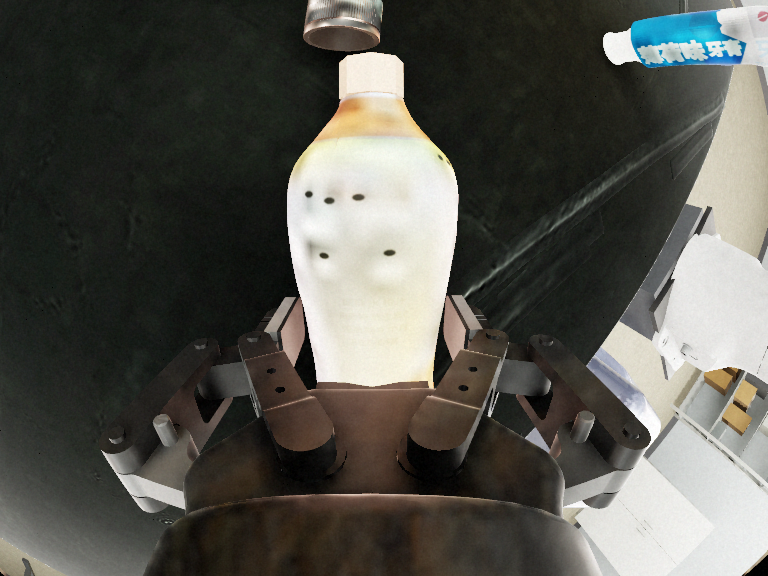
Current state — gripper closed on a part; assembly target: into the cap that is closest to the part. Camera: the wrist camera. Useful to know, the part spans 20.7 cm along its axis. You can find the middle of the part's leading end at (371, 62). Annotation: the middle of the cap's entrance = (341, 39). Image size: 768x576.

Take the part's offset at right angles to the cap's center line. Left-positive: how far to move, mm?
13 mm
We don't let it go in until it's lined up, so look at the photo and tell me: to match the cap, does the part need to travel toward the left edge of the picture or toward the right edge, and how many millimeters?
Toward the left edge, 13 mm
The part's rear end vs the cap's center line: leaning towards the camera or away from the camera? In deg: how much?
1 deg towards
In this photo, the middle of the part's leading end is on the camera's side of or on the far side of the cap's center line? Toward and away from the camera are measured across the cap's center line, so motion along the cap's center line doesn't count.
Camera's side
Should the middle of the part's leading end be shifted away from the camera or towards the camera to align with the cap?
Away
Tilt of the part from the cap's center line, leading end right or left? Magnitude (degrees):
5 deg left
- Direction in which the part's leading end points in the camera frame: [0.00, -0.94, -0.35]
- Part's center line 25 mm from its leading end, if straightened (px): (365, 120)
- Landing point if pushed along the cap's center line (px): (373, 39)
